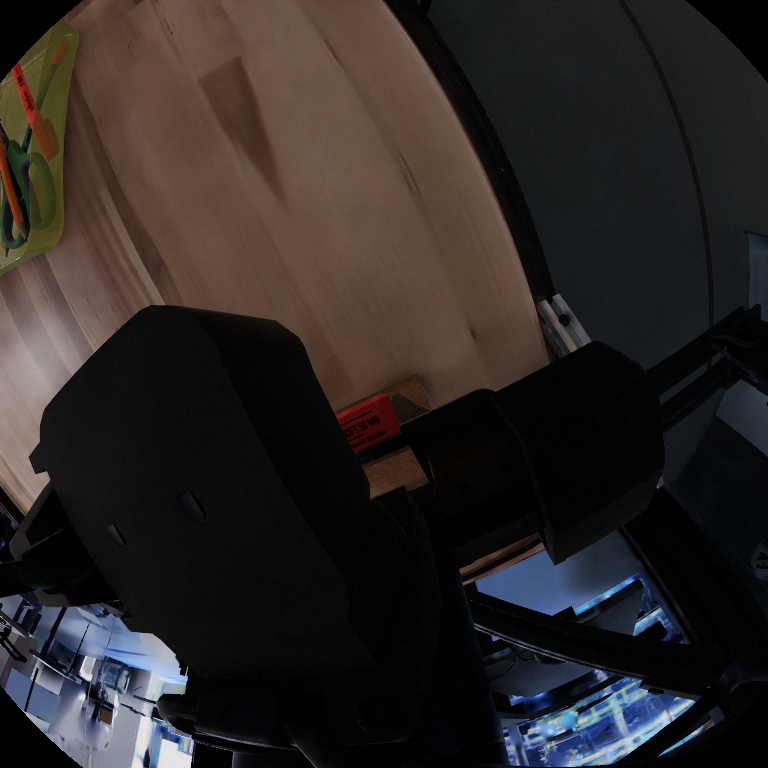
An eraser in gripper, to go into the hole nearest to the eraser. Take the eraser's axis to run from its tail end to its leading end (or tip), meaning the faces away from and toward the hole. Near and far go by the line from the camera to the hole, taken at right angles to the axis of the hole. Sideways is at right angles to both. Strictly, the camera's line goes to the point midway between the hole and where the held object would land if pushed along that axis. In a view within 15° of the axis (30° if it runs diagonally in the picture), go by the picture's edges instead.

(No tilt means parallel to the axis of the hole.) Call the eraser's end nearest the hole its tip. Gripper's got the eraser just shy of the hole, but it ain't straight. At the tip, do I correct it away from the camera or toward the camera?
Away
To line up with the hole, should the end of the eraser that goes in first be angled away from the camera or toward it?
away
